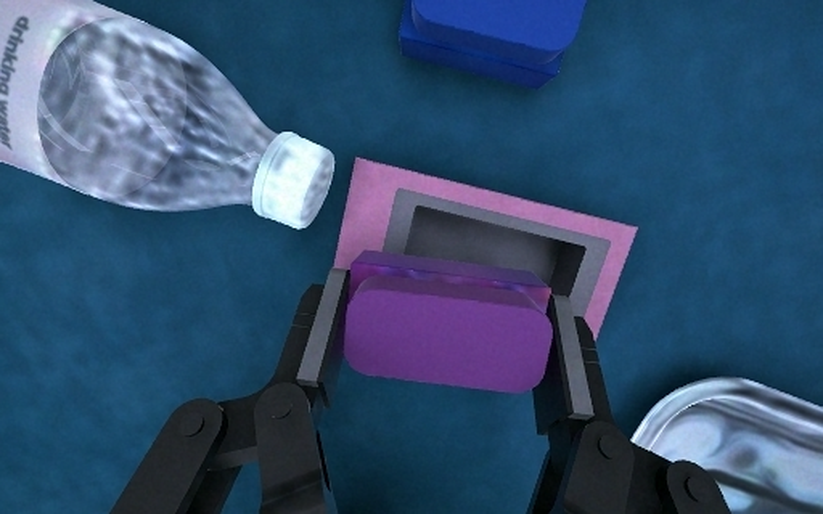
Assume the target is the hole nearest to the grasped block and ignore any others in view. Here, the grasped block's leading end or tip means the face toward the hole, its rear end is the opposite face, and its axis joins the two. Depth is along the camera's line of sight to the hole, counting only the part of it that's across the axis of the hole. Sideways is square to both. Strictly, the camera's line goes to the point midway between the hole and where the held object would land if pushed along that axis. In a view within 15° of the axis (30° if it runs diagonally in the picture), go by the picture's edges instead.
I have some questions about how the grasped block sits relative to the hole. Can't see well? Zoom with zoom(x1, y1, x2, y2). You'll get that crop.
zoom(190, 80, 610, 500)
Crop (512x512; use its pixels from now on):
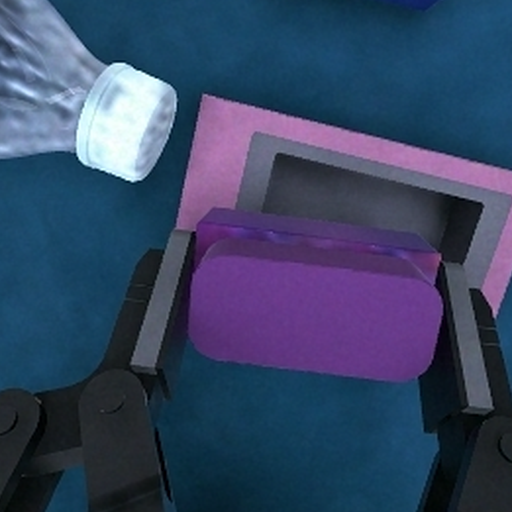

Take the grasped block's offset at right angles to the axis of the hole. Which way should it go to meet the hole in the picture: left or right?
Right

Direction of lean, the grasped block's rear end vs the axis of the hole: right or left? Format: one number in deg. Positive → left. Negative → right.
1

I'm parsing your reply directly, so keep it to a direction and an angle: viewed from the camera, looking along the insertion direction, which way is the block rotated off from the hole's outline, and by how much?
counterclockwise 6°

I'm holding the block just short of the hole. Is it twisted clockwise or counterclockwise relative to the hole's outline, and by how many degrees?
Counterclockwise, 6 degrees.

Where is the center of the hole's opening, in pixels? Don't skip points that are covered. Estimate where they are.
[365, 233]

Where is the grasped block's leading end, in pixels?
[307, 268]

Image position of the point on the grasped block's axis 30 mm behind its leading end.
[314, 309]

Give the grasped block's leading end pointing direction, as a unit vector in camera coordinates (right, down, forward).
[0.02, -0.21, 0.98]

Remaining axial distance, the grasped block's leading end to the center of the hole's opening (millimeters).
10 mm

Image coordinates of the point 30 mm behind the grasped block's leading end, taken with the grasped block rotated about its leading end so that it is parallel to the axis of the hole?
[316, 309]

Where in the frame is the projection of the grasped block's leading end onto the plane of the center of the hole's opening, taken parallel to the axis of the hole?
[305, 258]
